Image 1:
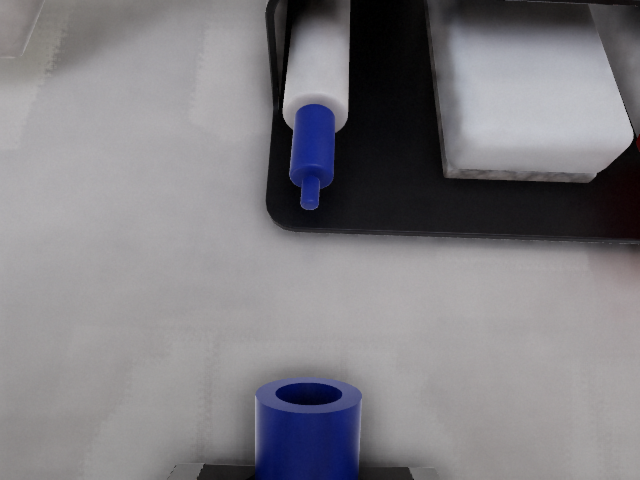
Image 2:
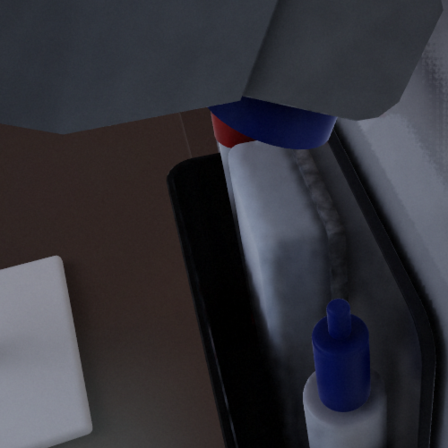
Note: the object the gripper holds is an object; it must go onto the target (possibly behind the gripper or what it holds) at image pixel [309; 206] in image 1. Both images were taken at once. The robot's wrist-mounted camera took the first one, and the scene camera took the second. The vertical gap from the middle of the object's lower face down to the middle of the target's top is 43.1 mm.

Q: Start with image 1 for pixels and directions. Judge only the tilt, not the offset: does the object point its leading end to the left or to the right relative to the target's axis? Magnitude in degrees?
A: 1 degree left
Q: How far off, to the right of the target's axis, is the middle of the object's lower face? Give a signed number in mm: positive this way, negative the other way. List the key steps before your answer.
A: Leading end at [308, 393], target at [309, 206]
Gap along the axis ≈ 43.1 mm
Pushed straight on, it lands at [316, 188]
Its miss has a component of 6.4 px to the right
Scale that way ≈ 4.34 px/mm
Offset = 6.4 / 4.34 = 1.5 mm
So: +1.5
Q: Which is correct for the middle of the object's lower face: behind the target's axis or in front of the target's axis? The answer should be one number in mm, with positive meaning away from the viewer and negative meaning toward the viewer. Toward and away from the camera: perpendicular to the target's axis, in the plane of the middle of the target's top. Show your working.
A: Image 1: leading end at [308, 393], target at [309, 206]
Image 2: leading end at [267, 110], target at [338, 305]
Let g be the gap along the axis, d the offset away from image 1's camera, and s the offset to the right in image 1
s ≈ 1.5 mm
In image 1 it looks 33.2 mm out along the axis: 0.87 g + 0.5 d = 33.2
In image 2 it looks -8.4 mm across the axis (right is positive): 0.97 d - 0.24 s = -8.4
Solving: g = 42.9 mm, d = -8.3 mm
So: -8.3
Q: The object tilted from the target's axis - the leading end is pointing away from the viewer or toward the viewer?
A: Toward
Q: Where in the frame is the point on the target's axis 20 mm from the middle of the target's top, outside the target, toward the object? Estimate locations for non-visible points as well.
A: [305, 286]
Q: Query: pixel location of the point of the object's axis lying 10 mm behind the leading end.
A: [307, 449]
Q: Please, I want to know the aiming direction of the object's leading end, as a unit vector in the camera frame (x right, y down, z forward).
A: [0.02, -1.00, 0.02]
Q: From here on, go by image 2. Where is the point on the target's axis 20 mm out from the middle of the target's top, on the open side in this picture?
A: [333, 224]
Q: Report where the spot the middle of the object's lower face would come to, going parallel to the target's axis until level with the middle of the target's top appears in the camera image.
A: [291, 310]
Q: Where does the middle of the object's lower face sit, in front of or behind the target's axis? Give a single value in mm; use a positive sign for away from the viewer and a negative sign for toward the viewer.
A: -0.1
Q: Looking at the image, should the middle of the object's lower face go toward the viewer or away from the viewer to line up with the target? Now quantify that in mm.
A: 0.1 mm away
